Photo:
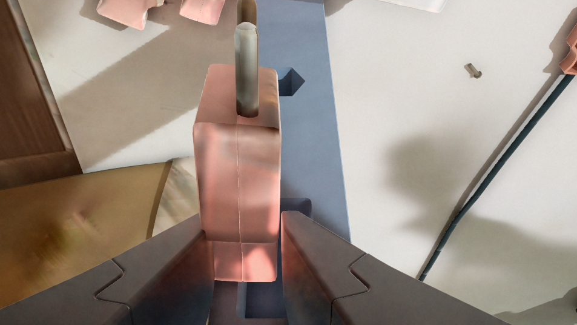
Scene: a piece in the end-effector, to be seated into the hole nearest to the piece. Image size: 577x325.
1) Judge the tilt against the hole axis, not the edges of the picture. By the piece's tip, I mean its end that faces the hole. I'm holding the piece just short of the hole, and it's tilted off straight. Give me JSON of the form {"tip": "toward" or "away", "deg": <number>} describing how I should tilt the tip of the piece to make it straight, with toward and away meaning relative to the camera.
{"tip": "away", "deg": 15}

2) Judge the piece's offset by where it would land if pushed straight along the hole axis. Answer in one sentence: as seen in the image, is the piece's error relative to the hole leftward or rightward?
Its error is leftward.

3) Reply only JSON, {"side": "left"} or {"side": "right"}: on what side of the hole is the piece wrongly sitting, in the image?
{"side": "left"}

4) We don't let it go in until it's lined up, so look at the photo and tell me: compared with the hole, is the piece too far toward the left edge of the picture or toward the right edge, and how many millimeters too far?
Toward the left edge, 8.1 mm

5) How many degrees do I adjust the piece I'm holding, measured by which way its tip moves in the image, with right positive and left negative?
4°

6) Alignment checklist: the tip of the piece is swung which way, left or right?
left

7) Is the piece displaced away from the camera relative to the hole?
No

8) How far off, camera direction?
1.6 mm too close to the camera.

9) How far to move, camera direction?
1.6 mm away from the camera.

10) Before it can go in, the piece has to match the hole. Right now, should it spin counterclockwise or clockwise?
clockwise

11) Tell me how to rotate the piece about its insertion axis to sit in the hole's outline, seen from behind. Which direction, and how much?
Clockwise, 2 degrees
